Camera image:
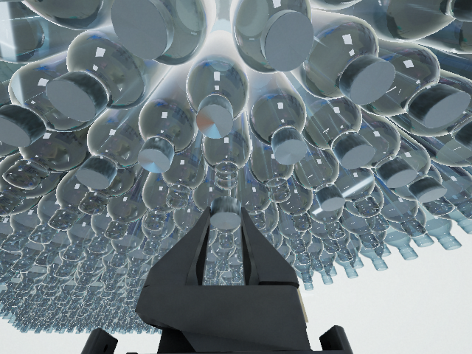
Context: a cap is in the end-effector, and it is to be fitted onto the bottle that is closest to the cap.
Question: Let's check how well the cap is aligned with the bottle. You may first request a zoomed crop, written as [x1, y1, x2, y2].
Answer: [180, 160, 280, 260]
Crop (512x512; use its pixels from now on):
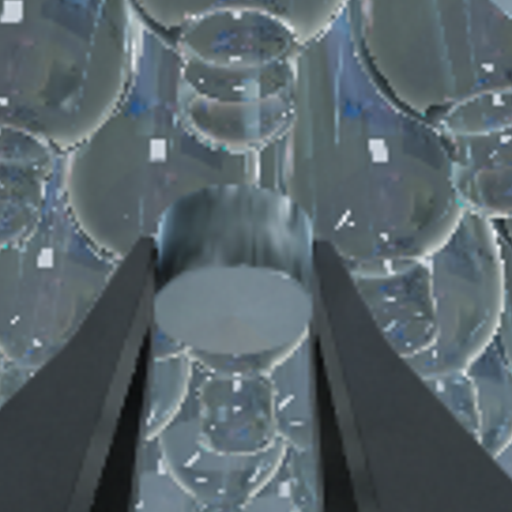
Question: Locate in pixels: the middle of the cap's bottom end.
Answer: (235, 232)
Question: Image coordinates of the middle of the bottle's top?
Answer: (237, 113)
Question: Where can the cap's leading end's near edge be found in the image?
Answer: (235, 184)
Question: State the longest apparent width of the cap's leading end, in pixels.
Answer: 153
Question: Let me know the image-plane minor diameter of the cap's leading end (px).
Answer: 91
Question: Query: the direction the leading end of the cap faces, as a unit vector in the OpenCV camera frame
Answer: [-0.02, -0.71, 0.71]
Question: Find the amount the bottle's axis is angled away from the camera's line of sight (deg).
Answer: 47
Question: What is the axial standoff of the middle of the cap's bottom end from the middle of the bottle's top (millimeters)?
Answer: 28.0
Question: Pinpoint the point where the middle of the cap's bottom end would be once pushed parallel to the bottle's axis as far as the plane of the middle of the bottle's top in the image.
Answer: (236, 119)
